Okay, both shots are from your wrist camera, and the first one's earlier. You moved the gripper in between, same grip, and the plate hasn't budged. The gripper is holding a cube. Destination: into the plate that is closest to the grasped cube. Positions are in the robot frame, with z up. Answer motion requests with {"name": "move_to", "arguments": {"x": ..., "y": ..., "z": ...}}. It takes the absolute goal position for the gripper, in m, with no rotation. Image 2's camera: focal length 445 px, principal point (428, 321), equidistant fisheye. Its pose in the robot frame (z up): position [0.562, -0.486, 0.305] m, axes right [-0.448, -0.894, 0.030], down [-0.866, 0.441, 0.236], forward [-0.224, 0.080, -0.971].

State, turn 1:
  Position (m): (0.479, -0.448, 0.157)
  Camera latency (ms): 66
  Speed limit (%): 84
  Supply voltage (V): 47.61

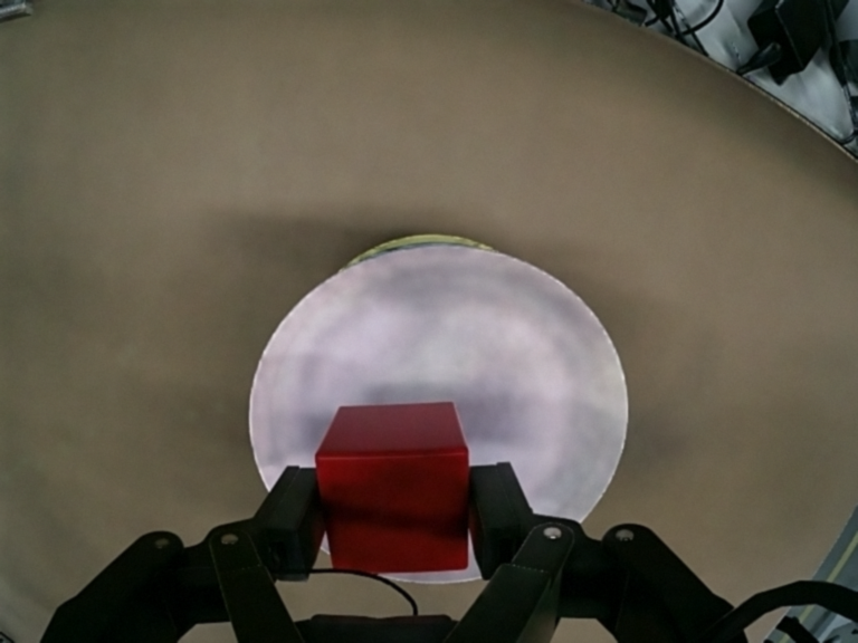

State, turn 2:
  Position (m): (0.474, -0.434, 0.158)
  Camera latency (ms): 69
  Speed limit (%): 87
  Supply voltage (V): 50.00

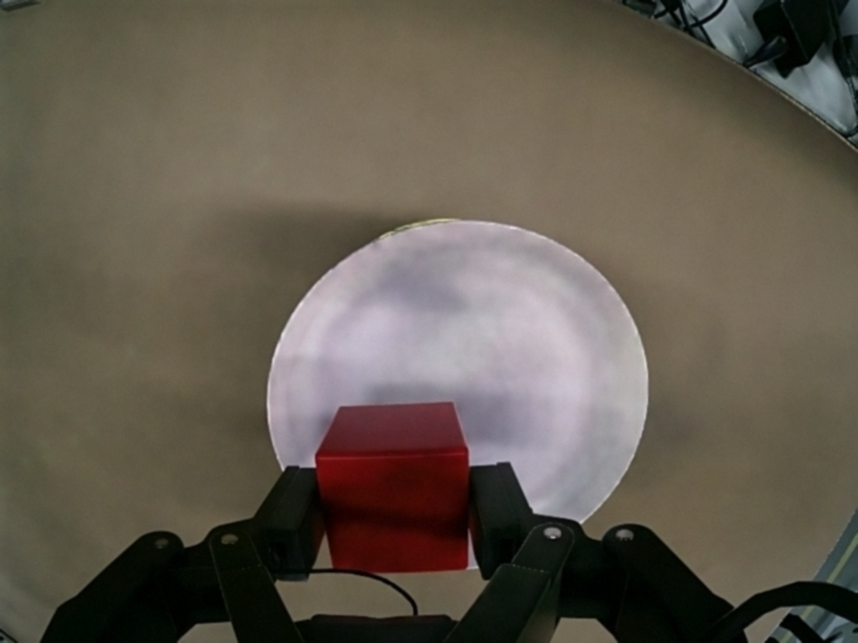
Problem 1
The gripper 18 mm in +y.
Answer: {"name": "move_to", "arguments": {"x": 0.474, "y": -0.416, "z": 0.158}}
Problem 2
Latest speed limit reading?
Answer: 87%
